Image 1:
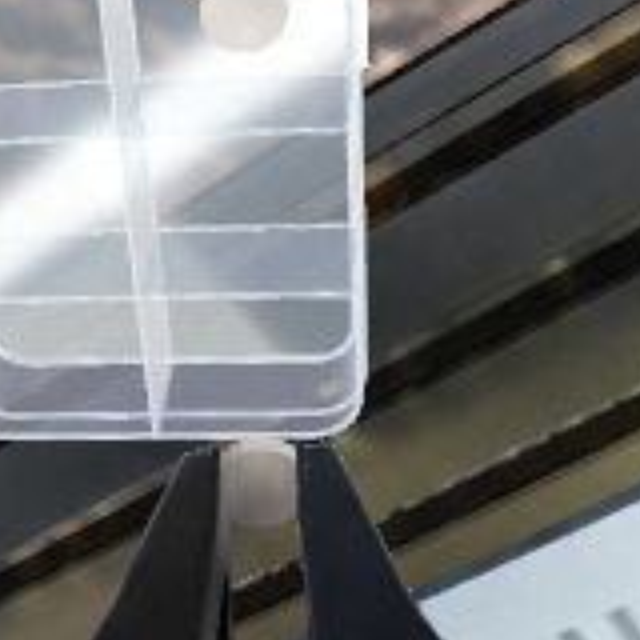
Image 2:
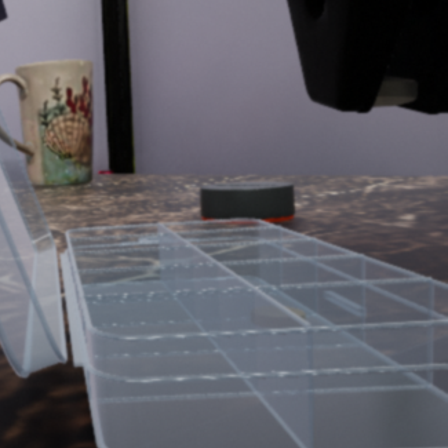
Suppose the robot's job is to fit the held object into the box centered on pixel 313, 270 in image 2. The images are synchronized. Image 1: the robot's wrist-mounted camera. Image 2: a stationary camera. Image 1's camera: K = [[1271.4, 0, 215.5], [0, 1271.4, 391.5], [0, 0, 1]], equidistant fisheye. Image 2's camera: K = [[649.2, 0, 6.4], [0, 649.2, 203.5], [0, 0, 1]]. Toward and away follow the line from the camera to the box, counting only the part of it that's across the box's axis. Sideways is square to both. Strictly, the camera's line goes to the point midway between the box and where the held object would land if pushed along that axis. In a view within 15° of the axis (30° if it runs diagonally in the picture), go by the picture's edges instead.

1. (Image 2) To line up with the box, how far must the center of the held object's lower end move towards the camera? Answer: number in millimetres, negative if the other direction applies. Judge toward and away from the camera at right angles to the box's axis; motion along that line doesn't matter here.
-15.3
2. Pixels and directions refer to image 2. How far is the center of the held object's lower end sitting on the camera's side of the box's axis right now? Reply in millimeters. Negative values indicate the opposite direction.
15.3
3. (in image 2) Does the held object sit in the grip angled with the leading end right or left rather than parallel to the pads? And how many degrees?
Can't tell exactly from this view: probably between 22° left and 62° right. A closer look or another angle would help.
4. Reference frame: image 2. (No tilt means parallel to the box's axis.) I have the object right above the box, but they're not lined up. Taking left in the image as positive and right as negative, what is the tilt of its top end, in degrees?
-4°
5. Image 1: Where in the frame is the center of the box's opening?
(241, 216)
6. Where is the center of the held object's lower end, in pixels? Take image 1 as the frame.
(260, 469)
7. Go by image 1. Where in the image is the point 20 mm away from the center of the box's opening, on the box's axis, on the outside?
(229, 295)
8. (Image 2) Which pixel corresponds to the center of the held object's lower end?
(374, 107)
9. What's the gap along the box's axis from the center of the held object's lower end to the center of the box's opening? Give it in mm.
30.9 mm
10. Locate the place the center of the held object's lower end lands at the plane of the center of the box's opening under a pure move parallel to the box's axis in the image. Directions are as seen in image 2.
(377, 290)
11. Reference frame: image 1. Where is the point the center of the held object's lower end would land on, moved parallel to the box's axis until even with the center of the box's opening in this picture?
(273, 329)
